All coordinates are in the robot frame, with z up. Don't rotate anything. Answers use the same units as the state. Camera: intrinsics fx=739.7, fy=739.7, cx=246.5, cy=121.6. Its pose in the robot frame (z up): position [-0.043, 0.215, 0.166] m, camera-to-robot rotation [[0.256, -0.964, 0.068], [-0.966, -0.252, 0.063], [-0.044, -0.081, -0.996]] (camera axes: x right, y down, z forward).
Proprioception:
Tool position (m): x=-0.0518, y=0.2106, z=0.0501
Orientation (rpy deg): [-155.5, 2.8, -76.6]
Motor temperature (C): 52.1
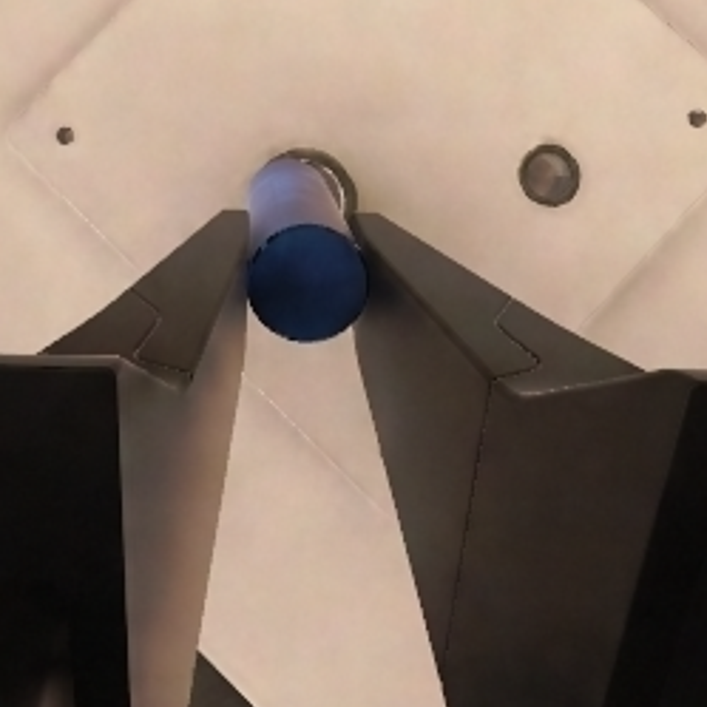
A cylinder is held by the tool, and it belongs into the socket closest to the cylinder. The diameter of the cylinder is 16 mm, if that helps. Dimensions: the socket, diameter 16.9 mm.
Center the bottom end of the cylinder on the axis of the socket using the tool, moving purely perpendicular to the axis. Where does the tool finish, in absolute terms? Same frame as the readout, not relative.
x=-0.0519, y=0.2075, z=0.0501
